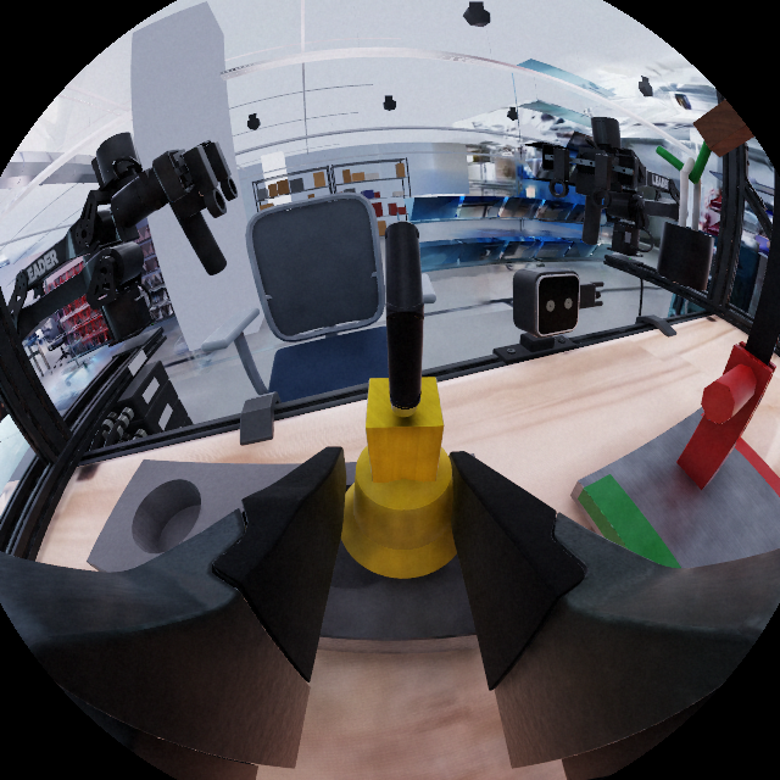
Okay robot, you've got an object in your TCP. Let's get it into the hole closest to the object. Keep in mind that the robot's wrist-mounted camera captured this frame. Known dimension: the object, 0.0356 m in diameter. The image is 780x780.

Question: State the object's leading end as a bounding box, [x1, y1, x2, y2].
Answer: [338, 463, 468, 578]
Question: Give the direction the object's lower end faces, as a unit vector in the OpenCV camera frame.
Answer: [0.03, 0.76, 0.65]
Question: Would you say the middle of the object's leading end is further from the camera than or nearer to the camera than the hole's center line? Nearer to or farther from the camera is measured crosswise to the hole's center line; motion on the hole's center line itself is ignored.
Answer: nearer
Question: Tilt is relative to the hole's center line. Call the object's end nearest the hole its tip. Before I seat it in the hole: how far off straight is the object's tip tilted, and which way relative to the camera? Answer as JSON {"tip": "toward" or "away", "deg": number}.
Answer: {"tip": "away", "deg": 7}
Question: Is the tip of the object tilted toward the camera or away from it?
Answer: away
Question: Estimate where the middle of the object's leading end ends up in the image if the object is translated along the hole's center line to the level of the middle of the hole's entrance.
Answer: (405, 531)
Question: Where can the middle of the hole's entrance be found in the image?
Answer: (351, 531)
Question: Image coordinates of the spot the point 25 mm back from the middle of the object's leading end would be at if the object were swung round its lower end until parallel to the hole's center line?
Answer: (394, 455)
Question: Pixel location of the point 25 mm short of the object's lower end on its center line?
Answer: (403, 463)
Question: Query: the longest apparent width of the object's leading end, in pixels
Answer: 131 px
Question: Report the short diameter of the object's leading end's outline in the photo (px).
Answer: 114 px
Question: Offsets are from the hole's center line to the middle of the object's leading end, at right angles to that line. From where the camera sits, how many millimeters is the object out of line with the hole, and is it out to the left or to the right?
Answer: 15.5 mm, to the right
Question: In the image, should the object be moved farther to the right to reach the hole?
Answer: No
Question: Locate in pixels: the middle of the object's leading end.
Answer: (403, 516)
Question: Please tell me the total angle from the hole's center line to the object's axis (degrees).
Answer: 7 deg
